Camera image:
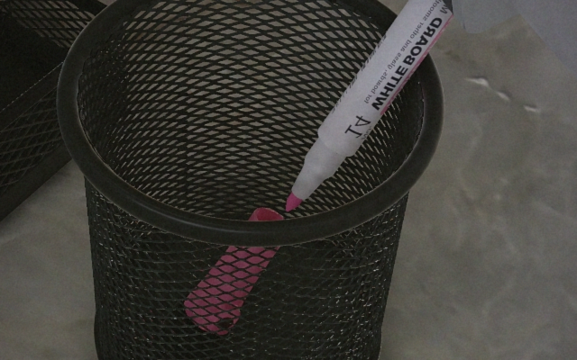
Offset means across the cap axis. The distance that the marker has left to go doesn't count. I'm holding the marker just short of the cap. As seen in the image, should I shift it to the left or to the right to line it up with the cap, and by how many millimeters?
To the left, 1.4 mm
